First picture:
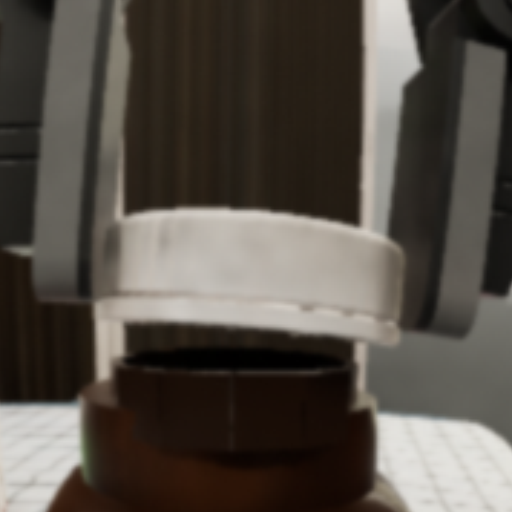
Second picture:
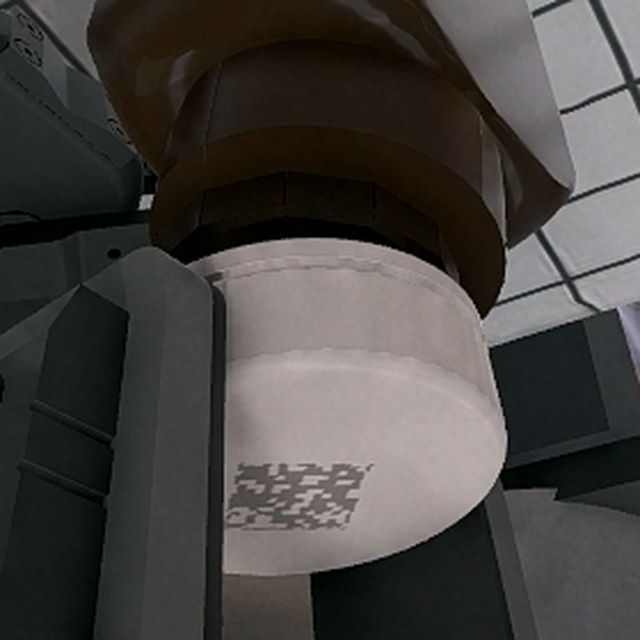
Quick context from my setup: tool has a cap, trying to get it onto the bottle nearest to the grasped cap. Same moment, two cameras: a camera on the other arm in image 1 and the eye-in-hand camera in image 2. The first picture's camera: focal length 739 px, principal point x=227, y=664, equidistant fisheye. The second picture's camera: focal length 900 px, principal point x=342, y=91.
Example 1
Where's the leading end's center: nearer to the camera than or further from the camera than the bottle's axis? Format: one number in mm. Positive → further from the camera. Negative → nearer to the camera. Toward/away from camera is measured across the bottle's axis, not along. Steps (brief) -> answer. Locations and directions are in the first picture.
The first picture: leading end at x=247, y=329, bottle at x=234, y=358
The second picture: leading end at x=296, y=364, bottle at x=301, y=317
Let g be the gap along the axis, d the offset away from the first picture's camera, and s the offset to the right in the first picture
s ≈ 1.7 mm
In the first picture it looks 3.9 mm out along the axis: 0.99 g + 0.11 d = 3.9
In the second picture it looks -0.3 mm across the axis (right is positive): 0.79 d + 0.61 s = -0.3
Solving: g = 4.1 mm, d = -1.7 mm
=> -1.7
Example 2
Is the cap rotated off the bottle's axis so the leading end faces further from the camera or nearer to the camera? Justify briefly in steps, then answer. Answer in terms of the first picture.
If it were straight, the cap would be seen about 86° from end-on
It's seen about 91° from end-on
Its rear end leans 91 - 86 = 5° further from the camera, so its leading end points nearer to the camera
=> Nearer
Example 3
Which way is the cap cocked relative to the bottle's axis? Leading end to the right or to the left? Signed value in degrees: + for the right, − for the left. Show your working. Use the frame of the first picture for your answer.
Leading end at x=247, y=329
10 mm back along its center line: x=254, y=254
If it were straight, that would be at x=249, y=254
The difference has a component of 5.3 px to the right
At about 7.88 px/mm, that's 5.3 / 7.88 = 0.7 mm
Its rear end leans asin(0.7 / 10) = 4° that way, so its leading end points to the left
=> -4
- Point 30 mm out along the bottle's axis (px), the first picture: x=237, y=138
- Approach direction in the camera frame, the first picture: [-0.01, 0.87, 0.50]
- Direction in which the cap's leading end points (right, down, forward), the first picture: [-0.08, 0.90, 0.43]
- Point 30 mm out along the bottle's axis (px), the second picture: x=286, y=632
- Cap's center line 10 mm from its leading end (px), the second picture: x=302, y=456
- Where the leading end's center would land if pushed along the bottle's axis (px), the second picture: x=297, y=331
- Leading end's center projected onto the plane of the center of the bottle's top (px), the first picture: x=247, y=359
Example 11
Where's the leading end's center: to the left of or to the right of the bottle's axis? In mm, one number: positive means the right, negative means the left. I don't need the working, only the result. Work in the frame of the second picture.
-0.3
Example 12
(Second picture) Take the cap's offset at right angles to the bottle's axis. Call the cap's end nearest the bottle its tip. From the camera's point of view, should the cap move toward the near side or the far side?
Toward the near side.
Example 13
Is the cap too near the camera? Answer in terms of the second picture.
No
